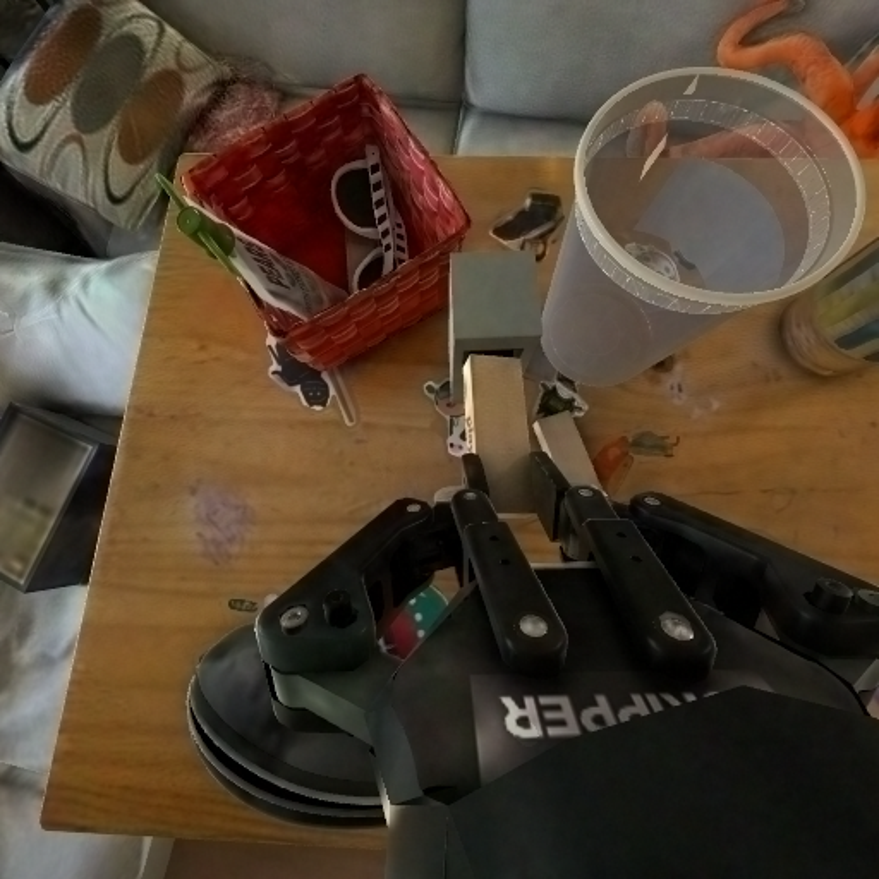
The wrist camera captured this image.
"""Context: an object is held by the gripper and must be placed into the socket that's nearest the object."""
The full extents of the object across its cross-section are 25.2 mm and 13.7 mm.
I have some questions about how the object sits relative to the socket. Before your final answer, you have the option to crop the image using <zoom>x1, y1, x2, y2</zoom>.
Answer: <zoom>320, 260, 670, 610</zoom>
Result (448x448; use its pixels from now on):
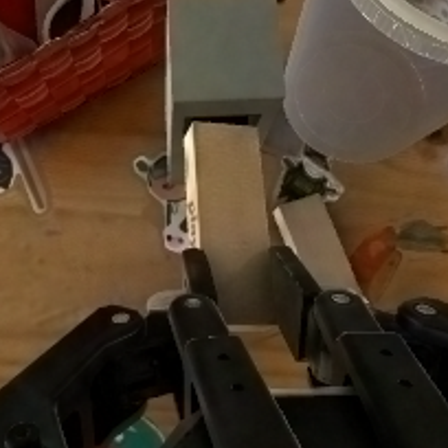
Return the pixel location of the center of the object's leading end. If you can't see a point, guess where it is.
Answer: [219, 133]
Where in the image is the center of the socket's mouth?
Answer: [220, 124]
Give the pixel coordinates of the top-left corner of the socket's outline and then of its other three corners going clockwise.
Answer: [190, 118], [255, 115], [249, 130], [188, 132]
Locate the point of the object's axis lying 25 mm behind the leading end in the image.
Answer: [224, 192]
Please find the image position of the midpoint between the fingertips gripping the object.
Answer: [233, 273]
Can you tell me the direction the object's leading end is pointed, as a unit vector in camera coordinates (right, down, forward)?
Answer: [-0.02, -0.94, 0.34]
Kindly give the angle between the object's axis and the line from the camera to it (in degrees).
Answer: 59
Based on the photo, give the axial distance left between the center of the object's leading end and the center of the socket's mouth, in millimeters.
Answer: 10.2
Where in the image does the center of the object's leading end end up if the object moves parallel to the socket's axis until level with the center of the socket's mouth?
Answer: [218, 108]
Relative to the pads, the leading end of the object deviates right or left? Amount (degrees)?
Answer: 0 degrees
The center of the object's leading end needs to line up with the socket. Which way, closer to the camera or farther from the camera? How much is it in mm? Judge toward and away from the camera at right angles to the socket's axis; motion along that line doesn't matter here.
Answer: Can't tell exactly from this view: somewhere between 13.0 mm farther and 23.0 mm farther. A closer look or another angle would help.
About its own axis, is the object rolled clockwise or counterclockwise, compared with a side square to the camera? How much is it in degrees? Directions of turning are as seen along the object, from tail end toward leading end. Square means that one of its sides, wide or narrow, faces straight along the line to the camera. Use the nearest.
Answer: 20 degrees clockwise
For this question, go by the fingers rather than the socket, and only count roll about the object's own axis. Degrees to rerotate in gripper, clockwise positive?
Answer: -10°
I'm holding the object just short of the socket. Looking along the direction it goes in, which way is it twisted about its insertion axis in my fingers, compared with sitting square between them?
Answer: Clockwise
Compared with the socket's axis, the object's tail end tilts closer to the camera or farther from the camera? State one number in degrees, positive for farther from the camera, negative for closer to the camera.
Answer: -8
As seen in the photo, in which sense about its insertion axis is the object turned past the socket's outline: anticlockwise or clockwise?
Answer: clockwise
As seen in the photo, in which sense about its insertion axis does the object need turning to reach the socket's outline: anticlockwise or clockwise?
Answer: anticlockwise
